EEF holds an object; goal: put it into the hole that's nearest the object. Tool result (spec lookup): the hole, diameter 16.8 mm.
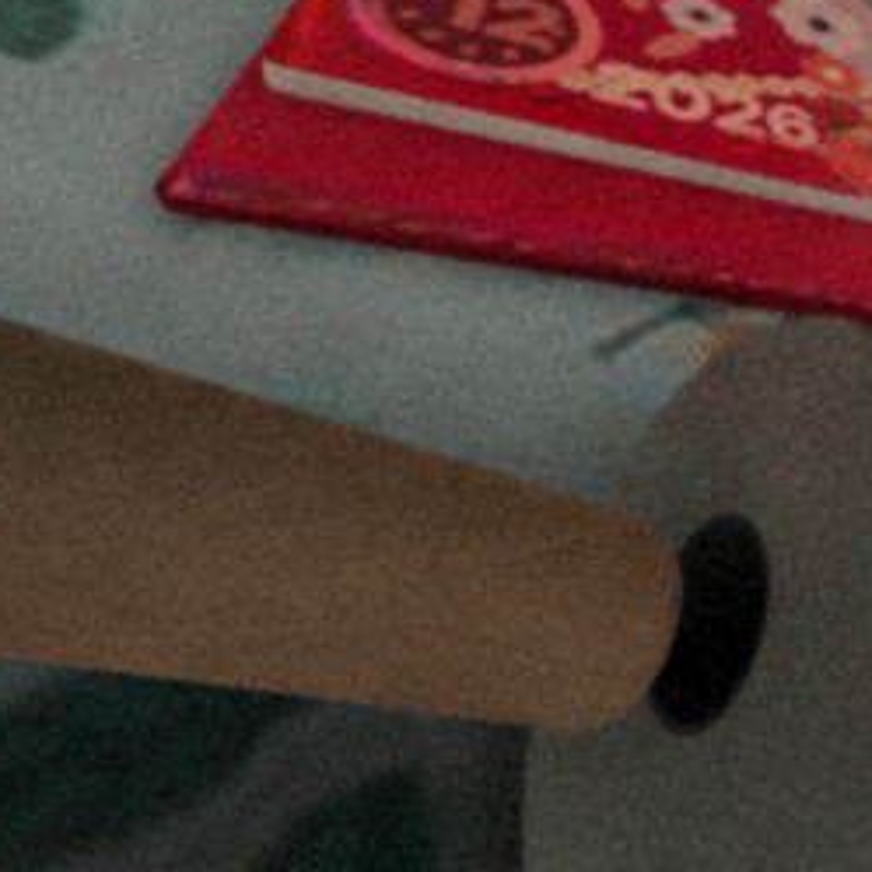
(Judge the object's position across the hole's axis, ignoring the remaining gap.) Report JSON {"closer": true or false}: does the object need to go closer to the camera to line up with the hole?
{"closer": false}

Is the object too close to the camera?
Yes.

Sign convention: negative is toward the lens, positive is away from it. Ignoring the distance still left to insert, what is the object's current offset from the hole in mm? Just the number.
-4

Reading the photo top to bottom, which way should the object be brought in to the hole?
Toward the top
